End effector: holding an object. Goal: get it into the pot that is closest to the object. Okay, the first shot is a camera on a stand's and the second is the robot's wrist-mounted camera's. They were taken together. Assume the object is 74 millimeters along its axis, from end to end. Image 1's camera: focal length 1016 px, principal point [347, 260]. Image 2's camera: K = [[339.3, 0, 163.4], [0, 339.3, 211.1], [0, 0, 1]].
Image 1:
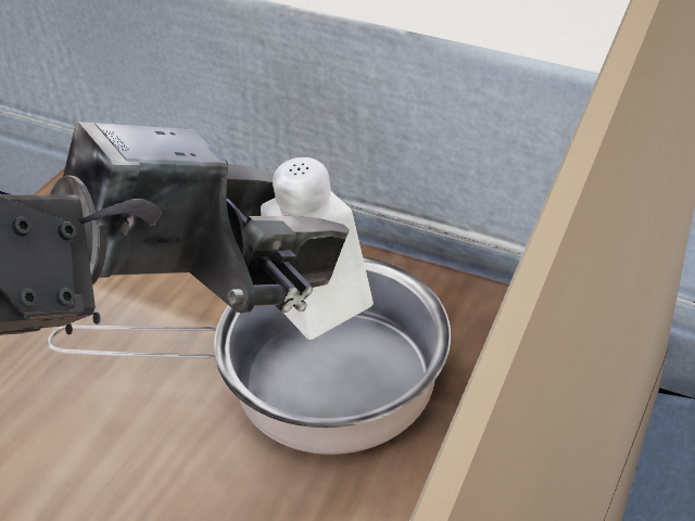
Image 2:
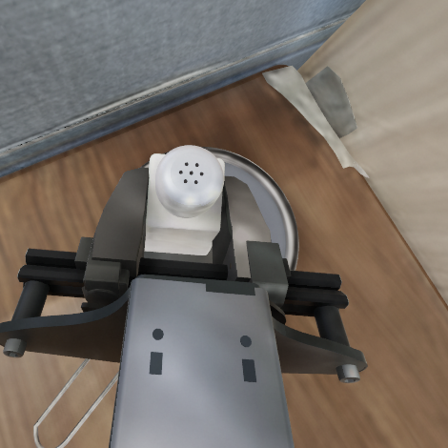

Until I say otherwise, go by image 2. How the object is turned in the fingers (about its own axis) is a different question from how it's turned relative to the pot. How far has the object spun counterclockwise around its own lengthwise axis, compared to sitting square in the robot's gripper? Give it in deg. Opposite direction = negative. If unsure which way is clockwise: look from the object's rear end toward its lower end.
0
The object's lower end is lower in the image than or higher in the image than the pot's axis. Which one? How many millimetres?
higher, 6 mm
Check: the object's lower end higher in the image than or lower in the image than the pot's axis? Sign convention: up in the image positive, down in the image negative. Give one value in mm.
6
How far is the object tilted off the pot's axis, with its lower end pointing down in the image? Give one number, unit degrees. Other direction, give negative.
-3
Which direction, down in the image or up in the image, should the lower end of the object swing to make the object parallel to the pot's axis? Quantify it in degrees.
down, 3°
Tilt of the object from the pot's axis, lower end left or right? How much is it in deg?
right, 1°
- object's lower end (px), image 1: [321, 302]
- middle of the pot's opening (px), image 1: [331, 333]
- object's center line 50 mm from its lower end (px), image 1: [306, 216]
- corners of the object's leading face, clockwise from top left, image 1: [268, 298], [332, 264], [375, 306], [309, 343]
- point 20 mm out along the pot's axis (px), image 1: [328, 299]
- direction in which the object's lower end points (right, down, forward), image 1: [0.10, 0.73, 0.68]
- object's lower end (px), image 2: [176, 221]
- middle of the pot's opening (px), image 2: [204, 233]
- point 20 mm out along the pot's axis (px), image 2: [210, 224]
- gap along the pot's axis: 4 mm
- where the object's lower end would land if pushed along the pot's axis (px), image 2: [176, 222]
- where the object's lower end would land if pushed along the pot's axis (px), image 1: [322, 308]
